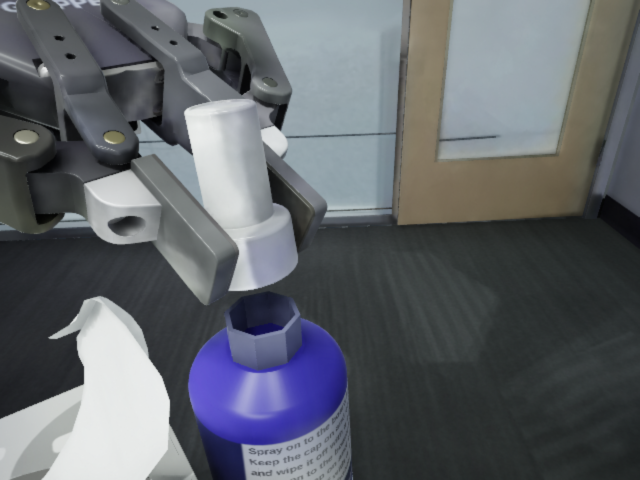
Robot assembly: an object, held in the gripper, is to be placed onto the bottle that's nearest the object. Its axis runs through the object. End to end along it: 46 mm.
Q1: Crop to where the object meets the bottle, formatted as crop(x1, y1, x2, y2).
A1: crop(60, 50, 400, 390)
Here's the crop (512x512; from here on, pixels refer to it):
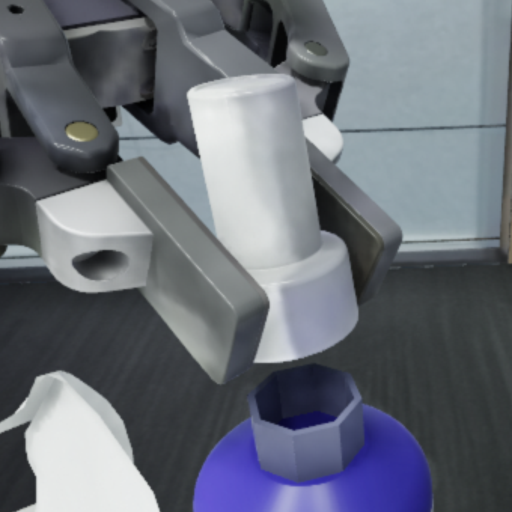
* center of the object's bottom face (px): [286, 324]
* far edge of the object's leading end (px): [283, 293]
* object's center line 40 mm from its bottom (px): [248, 120]
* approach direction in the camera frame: [0.03, 0.88, 0.48]
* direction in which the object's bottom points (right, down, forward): [0.10, 0.90, 0.43]
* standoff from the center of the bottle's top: 14.1 mm
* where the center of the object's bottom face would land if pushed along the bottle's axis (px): [293, 382]
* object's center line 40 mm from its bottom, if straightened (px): [262, 122]

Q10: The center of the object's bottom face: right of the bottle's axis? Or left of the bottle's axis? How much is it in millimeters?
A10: left, 1.8 mm

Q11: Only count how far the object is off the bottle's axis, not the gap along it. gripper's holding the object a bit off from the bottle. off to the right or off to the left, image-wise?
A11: to the left

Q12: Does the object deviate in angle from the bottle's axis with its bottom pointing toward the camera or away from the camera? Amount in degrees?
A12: toward, 3.8°

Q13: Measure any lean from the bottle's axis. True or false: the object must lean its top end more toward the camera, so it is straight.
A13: True

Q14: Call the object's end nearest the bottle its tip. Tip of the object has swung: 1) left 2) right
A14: 2

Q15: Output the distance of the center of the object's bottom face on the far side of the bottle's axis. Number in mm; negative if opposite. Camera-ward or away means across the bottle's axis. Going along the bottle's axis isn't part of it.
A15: +5.2

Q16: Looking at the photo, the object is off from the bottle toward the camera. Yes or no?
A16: No
